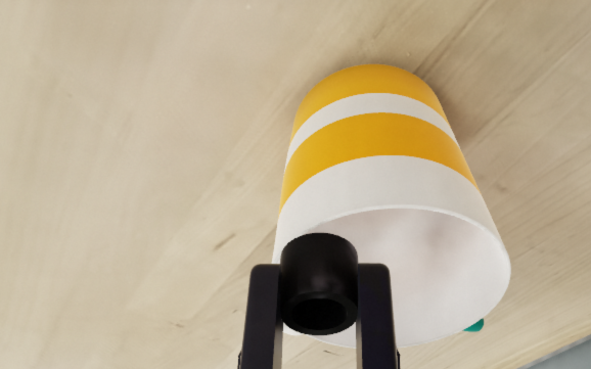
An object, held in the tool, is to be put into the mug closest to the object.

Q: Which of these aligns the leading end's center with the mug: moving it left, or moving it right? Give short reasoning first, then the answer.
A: Leading end at (319, 259), mug at (386, 289)
Gap along the axis ≈ 5.8 mm
Pushed straight in, it lands at (318, 242)
Its miss has a component of 63.7 px left
Scale that way ≈ 3.48 px/mm
Offset = 63.7 / 3.48 = 18.3 mm
Answer: right

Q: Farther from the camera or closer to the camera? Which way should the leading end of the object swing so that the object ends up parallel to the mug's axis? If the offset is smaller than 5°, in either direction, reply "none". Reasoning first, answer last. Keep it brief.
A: If it were straight, the object would be seen about 50° from end-on
It's seen about 49° from end-on
Its rear end leans 50 - 49 = 1° closer to the camera, so its leading end points farther from the camera
Answer: none

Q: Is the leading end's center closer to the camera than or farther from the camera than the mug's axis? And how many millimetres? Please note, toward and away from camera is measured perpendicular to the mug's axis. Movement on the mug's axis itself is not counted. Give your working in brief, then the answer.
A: Leading end at (319, 259), mug at (386, 289)
Gap along the axis ≈ 5.8 mm
Pushed straight in, it lands at (318, 242)
Its miss has a component of 51.0 px closer to the camera
Scale that way ≈ 2.18 px/mm
Offset = 51.0 / 2.18 = 23.4 mm
Answer: closer, 23.4 mm

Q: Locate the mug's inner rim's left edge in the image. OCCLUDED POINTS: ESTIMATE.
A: (273, 296)

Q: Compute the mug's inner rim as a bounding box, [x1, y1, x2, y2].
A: [273, 208, 506, 347]

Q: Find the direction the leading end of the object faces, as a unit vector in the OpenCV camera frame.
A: [0.02, -0.68, 0.74]

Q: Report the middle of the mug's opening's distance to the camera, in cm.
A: 14.1 cm

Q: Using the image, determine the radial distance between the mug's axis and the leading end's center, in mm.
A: 29.8 mm
